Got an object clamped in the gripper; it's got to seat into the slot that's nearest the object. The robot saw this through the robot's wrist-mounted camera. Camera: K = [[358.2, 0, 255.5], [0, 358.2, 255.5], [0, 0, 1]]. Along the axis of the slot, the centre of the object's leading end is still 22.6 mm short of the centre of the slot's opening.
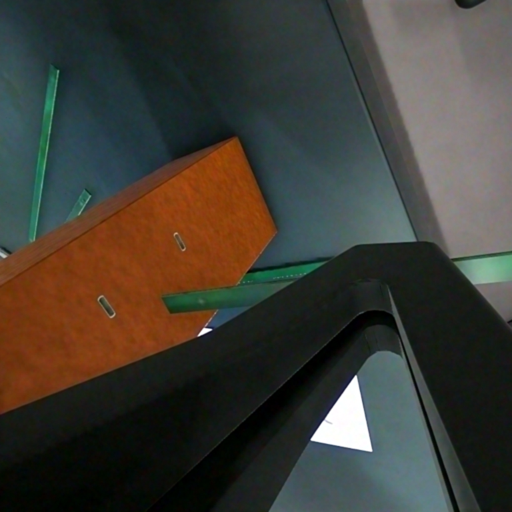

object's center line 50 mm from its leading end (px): [405, 277]
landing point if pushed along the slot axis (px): [106, 309]
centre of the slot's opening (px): [106, 306]

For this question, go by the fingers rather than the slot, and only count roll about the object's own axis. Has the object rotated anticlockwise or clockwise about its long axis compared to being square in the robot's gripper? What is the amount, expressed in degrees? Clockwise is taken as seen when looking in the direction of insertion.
clockwise, 0.6°
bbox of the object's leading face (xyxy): [160, 294, 172, 313]

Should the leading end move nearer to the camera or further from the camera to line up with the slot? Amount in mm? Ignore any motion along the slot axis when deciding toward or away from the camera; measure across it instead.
further, 0.1 mm
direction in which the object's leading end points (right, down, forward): [-0.90, 0.14, 0.40]

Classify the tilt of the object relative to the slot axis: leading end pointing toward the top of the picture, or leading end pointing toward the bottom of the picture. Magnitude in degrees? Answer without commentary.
down, 1.4°

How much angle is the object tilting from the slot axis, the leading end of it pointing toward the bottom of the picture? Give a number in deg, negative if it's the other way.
1.4
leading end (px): [166, 304]
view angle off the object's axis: 51.6°

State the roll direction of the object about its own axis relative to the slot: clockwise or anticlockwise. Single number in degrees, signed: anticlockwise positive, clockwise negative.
1.0

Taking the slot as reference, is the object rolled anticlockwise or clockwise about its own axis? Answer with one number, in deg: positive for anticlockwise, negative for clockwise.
1.0

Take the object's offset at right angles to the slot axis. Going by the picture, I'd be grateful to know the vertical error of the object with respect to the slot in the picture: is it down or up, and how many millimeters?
Down, 0.7 mm

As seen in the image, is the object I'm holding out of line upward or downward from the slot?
downward
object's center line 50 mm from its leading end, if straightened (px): [399, 285]

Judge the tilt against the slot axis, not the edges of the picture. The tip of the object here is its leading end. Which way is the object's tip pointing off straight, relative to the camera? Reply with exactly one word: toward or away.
toward

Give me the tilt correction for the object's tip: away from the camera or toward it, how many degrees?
Away from the camera, 9.4°
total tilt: 9.5°
